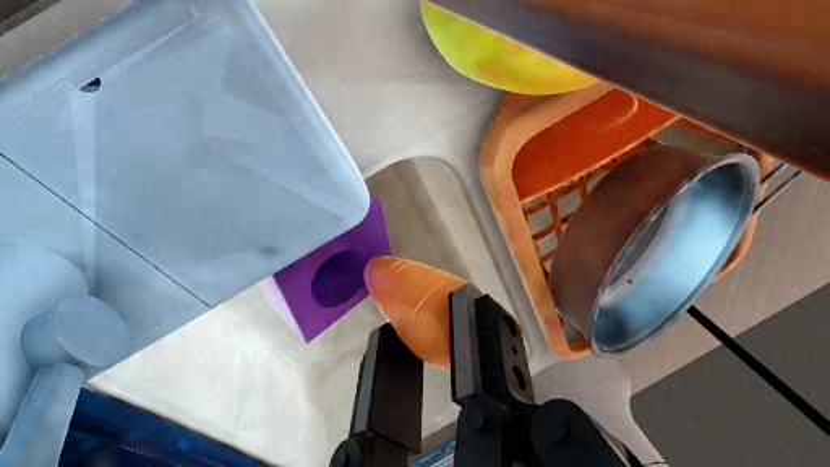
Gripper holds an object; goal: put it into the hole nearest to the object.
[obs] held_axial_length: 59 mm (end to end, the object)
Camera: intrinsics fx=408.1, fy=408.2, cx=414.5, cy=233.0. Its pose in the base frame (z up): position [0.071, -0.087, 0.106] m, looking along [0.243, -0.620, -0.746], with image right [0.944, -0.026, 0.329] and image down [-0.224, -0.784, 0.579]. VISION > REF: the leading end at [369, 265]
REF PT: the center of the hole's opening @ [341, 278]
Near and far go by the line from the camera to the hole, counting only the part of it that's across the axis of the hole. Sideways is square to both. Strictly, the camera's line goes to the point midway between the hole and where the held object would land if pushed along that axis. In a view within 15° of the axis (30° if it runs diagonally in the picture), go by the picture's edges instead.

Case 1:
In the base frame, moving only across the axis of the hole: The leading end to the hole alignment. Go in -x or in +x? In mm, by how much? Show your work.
Move down in the image ≈ 11.1 mm, along [-0.79, -0.49, 0.37]
Move away from the camera ≈ -8.5 mm, along [0.45, -0.87, -0.21]
x: 11.1 × -0.79 + -8.5 × 0.45 = -12.6 mm
Answer: 12.6 mm -x
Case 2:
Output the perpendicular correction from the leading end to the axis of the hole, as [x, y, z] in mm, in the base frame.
[-12.5, 1.9, 5.9]
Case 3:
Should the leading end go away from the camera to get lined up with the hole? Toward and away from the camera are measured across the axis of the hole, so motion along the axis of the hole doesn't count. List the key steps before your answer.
Leading end at [369, 265], hole at [341, 278]
Gap along the axis ≈ 0.3 mm
Pushed straight in, it lands at [369, 264]
Its miss has a component of 13.2 px away from the camera
Scale that way ≈ 1.56 px/mm
Offset = 13.2 / 1.56 = 8.5 mm
Answer: no
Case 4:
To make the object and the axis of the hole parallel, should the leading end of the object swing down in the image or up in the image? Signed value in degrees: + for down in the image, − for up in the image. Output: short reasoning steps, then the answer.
Leading end at [369, 265]
30 mm back along its center line: [420, 302]
If it were straight, that would be at [421, 303]
The difference has a component of 0.5 px up in the image
At about 2.73 px/mm, that's 0.5 / 2.73 = 0.2 mm
Its tail end leans asin(0.2 / 30) = 0° that way
Answer: 0
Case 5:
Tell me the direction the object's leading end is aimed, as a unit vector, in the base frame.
[-0.42, -0.02, -0.91]
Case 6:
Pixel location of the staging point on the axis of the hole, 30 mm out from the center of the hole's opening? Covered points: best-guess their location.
[392, 320]
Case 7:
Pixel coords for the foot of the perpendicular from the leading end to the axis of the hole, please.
[341, 279]
